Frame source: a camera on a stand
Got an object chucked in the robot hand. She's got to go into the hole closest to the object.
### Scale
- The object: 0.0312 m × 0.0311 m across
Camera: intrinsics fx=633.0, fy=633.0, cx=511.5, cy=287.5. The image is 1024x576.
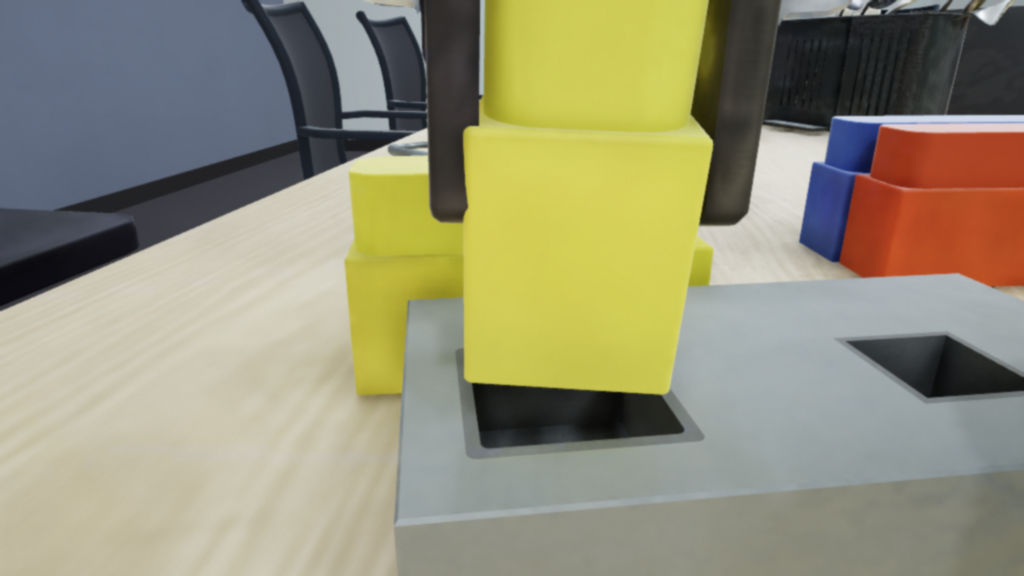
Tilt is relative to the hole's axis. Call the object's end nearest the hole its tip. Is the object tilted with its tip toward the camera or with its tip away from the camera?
It's tilted 7° with its tip away from the camera.
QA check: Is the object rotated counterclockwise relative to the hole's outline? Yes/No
No
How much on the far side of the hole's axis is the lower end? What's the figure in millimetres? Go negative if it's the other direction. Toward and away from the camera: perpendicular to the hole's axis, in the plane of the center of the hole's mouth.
1
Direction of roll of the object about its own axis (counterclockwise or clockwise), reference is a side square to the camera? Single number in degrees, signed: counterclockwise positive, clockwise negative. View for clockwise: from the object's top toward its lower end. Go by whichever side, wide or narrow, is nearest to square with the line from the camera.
3
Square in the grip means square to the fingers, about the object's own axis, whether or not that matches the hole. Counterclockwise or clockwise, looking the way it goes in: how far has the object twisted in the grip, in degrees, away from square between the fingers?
clockwise, 7 degrees
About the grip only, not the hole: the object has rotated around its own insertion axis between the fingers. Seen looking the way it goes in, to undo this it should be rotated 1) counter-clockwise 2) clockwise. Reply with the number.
1
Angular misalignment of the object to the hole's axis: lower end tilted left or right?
Left
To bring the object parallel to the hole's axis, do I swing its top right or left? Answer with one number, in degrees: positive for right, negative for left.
-2
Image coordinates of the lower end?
[565, 334]
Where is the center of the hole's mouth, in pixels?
[564, 388]
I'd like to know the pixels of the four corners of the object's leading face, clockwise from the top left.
[484, 287], [645, 296], [670, 396], [463, 383]
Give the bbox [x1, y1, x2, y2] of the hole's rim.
[467, 343, 687, 449]
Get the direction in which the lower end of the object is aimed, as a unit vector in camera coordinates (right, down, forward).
[-0.03, 0.88, 0.47]
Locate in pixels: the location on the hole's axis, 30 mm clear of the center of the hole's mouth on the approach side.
[569, 223]
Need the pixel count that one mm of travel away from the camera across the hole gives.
2.8
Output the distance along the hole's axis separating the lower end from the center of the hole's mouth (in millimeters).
10 mm
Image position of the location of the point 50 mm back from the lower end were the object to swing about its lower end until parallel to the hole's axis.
[575, 18]
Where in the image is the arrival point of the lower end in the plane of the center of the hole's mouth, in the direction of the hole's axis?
[563, 386]
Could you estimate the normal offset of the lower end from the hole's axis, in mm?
1 mm
